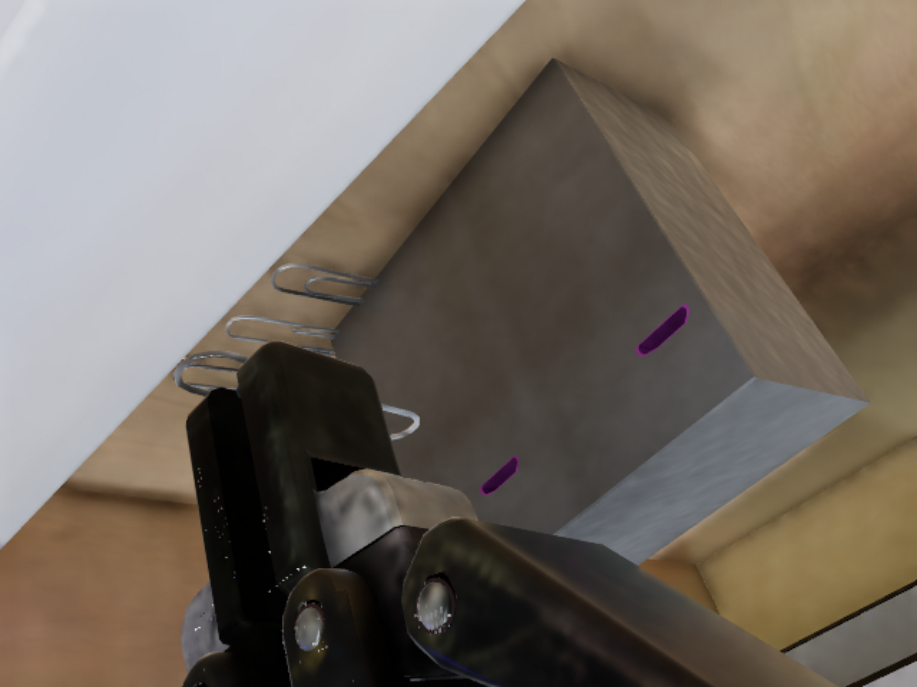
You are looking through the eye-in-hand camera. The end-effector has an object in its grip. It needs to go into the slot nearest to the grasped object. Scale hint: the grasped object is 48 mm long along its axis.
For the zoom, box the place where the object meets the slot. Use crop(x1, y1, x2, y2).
crop(350, 300, 620, 570)
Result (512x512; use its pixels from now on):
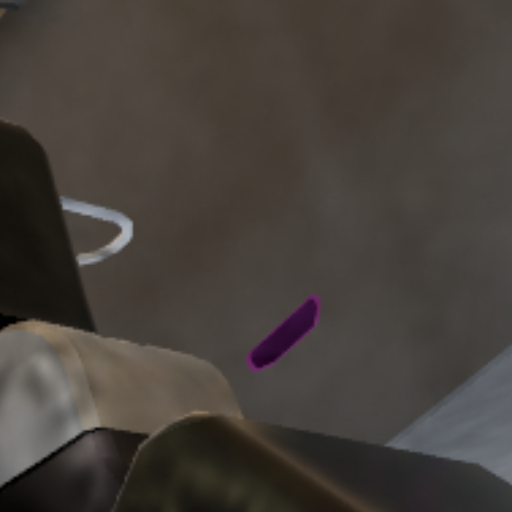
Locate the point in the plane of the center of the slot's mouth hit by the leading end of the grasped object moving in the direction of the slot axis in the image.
[326, 269]
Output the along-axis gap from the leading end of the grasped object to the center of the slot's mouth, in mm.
28.1 mm
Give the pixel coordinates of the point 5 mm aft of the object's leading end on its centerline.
[81, 238]
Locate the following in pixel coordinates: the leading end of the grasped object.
[118, 248]
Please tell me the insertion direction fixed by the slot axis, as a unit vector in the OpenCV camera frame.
[0.75, 0.14, 0.64]
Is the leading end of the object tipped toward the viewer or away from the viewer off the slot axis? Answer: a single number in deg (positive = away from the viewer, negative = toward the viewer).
7
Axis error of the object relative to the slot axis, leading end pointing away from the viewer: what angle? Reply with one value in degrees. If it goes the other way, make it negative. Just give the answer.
7
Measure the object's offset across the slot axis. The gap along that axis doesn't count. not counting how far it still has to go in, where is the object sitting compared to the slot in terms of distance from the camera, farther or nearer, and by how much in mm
nearer, 5.7 mm
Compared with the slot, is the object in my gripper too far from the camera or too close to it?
It's too close to the camera.
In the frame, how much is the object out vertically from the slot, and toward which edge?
7.5 mm, toward the top edge
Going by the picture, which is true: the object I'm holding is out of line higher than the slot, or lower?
higher
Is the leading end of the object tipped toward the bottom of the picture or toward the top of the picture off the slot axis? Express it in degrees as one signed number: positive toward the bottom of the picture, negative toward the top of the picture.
7
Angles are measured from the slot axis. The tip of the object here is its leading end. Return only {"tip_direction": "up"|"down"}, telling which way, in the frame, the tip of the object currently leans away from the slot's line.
{"tip_direction": "down"}
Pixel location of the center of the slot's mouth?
[284, 336]
